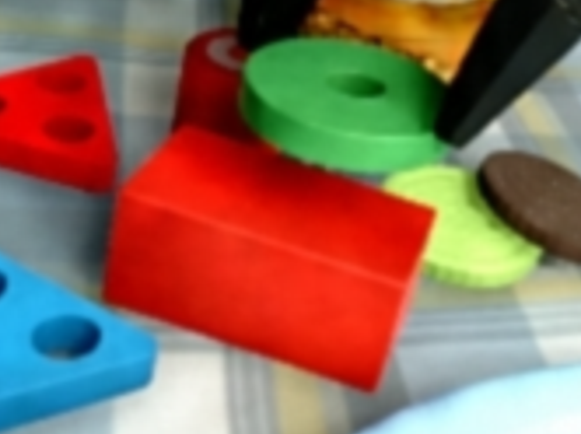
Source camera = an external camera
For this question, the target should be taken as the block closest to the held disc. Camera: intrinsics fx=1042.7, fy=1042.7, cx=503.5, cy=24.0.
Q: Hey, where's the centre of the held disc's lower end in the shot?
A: [347, 118]

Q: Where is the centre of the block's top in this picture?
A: [287, 197]

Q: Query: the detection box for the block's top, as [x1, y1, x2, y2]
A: [114, 120, 441, 287]

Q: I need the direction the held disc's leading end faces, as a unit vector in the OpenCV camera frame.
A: [-0.25, 0.91, 0.33]

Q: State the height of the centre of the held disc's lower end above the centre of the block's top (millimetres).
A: 18.3 mm

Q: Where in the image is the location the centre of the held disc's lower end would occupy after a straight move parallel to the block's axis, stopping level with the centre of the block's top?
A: [329, 191]

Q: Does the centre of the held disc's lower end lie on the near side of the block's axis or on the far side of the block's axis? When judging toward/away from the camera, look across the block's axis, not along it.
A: Far side

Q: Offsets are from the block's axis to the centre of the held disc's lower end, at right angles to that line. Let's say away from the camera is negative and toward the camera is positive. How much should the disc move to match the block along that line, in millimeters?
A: +5.1 mm

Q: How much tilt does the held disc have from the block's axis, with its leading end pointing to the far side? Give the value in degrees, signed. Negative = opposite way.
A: -4

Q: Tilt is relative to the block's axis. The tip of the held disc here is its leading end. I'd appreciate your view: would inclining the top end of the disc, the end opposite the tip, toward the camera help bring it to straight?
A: Yes
